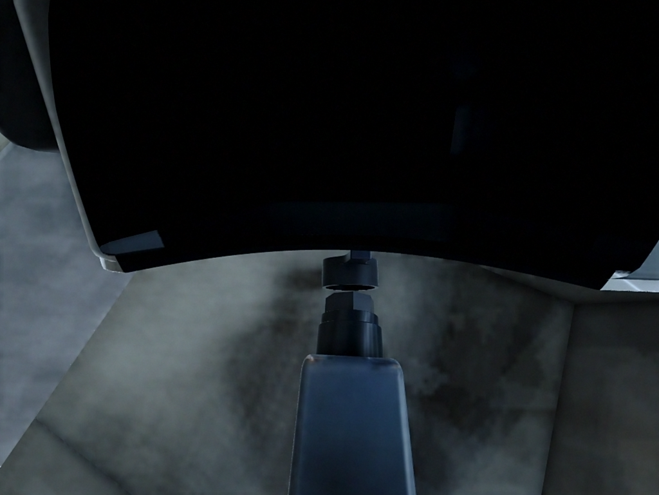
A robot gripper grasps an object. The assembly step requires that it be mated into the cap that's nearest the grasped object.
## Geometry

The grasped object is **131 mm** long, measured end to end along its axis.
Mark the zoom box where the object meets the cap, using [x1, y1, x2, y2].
[260, 215, 540, 495]
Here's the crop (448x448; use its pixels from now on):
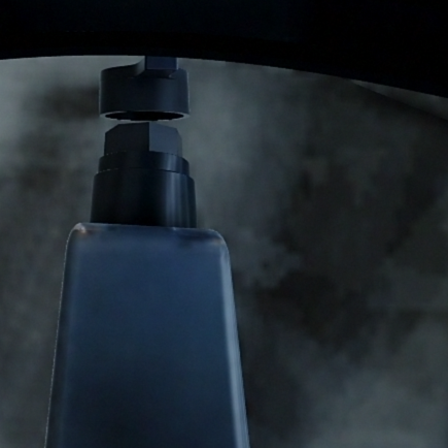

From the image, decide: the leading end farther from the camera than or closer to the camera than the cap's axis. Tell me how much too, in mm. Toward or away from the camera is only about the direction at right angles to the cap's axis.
Unclear from this view: somewhere between 9.0 mm closer and 4.0 mm farther. I'd look again from closer, or from another side.

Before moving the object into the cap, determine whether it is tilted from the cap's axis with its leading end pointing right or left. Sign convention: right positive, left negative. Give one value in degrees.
+1

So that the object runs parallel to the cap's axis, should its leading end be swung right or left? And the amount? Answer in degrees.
left, 1°

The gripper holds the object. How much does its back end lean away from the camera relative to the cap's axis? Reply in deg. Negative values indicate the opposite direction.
-15

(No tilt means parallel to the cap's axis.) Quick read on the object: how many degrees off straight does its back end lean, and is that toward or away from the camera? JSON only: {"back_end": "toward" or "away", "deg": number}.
{"back_end": "toward", "deg": 15}
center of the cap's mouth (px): (144, 116)
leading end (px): (143, 135)
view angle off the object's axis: 71°
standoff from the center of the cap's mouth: 6.4 mm
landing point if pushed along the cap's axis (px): (143, 115)
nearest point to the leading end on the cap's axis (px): (144, 135)
